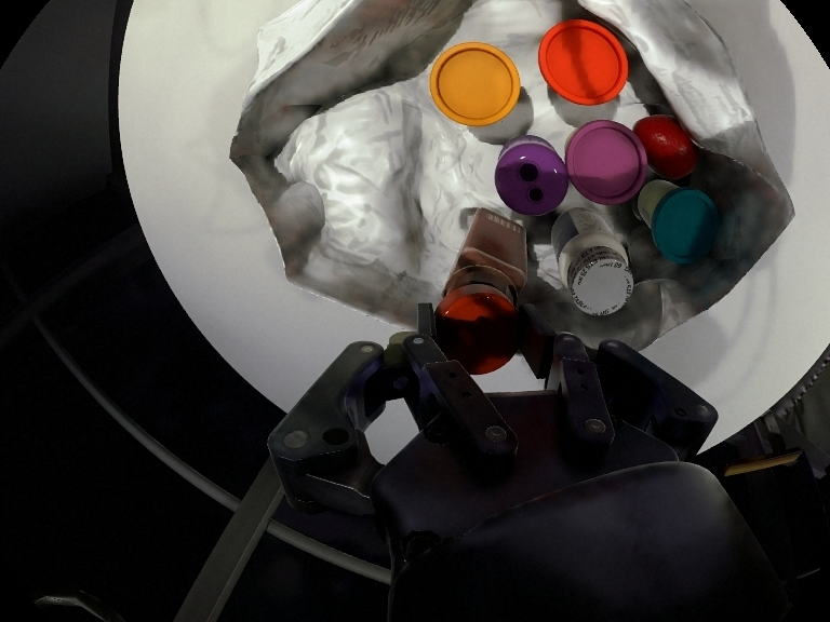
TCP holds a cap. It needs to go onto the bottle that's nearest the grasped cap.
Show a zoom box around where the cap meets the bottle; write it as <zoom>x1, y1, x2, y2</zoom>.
<zoom>400, 250, 540, 390</zoom>
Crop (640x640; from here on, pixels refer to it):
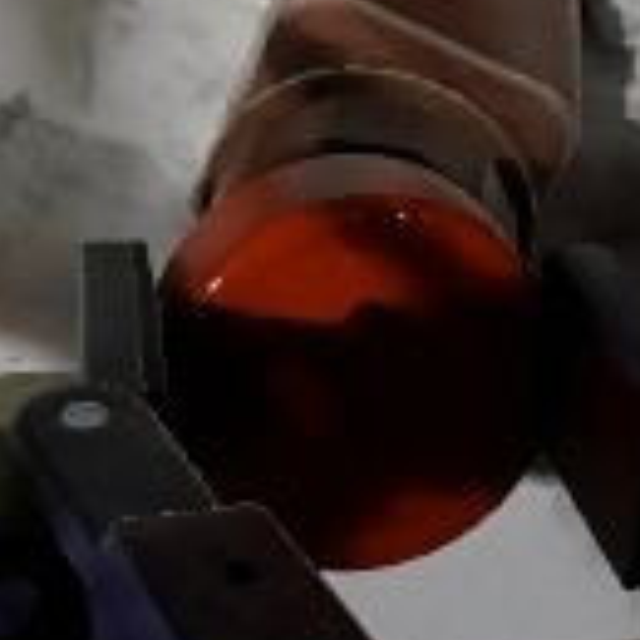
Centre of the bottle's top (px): [353, 281]
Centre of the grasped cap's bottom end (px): [340, 343]
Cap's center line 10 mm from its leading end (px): [356, 380]
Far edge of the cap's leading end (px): [314, 516]
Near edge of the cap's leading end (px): [366, 153]
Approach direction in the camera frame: [0.28, -0.56, 0.78]
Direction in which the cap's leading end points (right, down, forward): [0.00, -0.35, 0.94]
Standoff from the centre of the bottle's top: 11 mm
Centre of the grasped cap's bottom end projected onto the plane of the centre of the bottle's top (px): [353, 285]
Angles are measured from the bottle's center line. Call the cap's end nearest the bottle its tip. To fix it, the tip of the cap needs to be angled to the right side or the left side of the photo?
It needs to be angled to the right side.
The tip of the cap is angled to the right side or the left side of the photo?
It is angled to the left side.
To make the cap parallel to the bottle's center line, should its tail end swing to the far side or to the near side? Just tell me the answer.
Far side
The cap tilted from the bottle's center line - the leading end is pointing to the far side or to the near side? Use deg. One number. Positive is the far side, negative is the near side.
17
